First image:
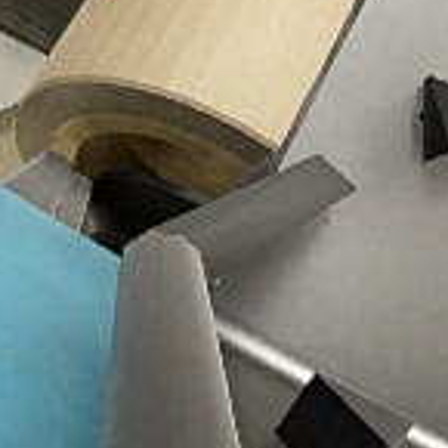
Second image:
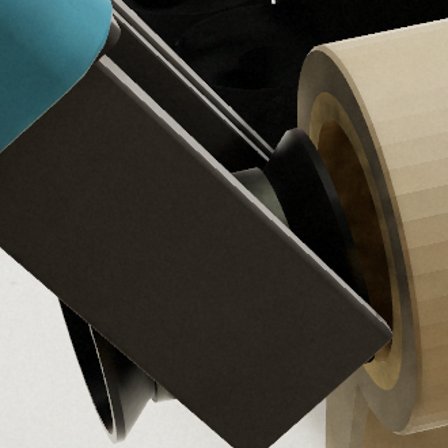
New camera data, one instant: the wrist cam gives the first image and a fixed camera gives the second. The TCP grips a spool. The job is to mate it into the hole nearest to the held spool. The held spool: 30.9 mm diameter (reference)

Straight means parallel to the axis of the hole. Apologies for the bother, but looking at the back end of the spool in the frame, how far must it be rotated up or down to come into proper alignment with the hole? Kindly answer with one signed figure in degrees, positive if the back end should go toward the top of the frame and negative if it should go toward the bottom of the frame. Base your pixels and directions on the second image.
+5.1°
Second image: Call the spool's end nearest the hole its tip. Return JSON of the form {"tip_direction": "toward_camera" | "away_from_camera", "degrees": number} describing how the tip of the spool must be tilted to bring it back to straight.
{"tip_direction": "away_from_camera", "degrees": 2.8}
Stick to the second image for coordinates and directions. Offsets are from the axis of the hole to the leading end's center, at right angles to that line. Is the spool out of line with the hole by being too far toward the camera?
Yes
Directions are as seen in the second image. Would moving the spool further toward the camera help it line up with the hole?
No
